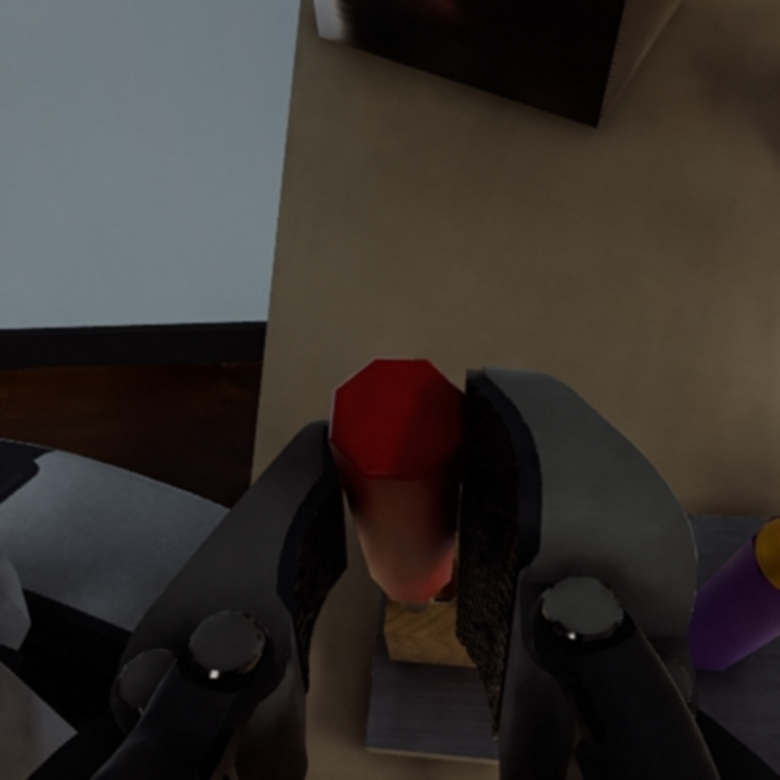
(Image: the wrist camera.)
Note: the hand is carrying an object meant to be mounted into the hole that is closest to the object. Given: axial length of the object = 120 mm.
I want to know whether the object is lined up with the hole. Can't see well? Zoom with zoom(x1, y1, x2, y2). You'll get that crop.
zoom(350, 520, 510, 680)
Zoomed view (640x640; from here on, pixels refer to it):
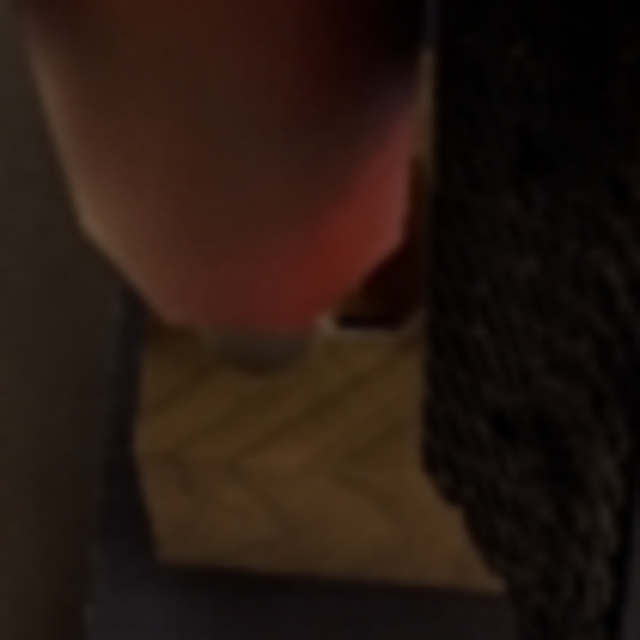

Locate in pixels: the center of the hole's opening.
(369, 250)

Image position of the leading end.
(258, 314)

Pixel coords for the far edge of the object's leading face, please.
(258, 251)

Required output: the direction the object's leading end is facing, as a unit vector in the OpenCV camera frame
[0.05, 0.45, 0.89]

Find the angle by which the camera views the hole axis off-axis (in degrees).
17.1°

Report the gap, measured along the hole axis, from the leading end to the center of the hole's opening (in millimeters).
1 mm

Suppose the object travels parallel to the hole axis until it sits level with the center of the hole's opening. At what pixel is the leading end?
(258, 316)

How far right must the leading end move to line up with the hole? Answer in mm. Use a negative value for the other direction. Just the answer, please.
8

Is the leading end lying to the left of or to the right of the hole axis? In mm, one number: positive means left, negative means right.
8

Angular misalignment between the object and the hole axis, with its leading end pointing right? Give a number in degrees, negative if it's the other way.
0.0

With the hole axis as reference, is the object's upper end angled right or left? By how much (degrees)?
0.0°

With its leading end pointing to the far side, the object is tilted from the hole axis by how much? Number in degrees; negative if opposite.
4.7

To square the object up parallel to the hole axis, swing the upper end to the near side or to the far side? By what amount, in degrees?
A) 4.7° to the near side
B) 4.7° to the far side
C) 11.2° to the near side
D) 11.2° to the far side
B

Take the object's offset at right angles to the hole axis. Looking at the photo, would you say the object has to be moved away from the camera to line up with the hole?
Yes

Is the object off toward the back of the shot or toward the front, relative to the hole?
Toward the front
